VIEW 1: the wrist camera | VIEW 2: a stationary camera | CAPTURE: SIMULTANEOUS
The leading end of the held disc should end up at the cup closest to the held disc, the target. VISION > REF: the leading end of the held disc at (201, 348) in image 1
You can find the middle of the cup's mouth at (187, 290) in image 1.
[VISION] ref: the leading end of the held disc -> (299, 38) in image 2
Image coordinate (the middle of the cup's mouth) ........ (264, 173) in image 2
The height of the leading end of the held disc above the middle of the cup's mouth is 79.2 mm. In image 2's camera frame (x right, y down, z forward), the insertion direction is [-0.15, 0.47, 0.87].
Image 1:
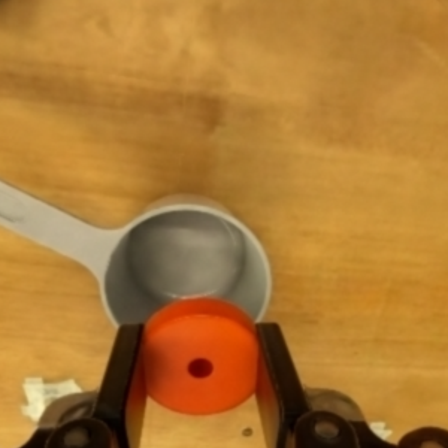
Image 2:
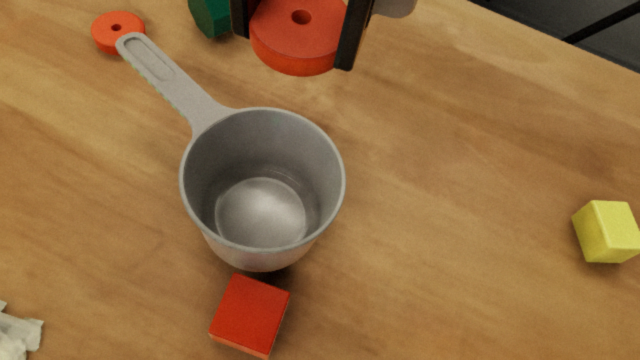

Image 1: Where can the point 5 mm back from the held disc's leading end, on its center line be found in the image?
(201, 359)
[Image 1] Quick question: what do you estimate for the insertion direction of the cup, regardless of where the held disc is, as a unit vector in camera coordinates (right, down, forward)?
[-0.07, -0.46, 0.89]
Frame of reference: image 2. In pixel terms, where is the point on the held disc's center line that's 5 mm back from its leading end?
(300, 28)
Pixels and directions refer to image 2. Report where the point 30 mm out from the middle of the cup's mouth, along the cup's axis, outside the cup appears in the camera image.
(267, 141)
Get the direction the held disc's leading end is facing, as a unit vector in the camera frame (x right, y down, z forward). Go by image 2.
[-0.11, 0.42, 0.90]
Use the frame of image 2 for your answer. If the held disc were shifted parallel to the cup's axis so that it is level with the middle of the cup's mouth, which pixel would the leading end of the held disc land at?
(283, 150)
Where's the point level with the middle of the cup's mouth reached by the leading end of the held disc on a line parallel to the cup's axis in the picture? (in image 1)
(194, 258)
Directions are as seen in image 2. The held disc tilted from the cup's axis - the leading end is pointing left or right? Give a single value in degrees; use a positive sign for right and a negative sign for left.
+2.3
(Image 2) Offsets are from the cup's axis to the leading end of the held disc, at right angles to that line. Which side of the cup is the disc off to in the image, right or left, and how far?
Right, 8.4 mm
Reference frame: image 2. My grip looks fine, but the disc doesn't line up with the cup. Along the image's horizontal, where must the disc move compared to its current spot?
To the left of it.
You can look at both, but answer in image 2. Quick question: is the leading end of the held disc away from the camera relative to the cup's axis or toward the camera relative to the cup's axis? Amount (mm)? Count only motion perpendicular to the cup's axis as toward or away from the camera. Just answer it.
Away, 15.5 mm
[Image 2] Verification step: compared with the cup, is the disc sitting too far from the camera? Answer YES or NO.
YES
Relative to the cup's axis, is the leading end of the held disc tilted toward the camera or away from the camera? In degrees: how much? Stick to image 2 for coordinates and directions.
Away, 3.4°
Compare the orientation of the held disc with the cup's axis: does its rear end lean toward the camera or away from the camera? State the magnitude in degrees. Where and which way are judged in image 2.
Toward, 3.4°
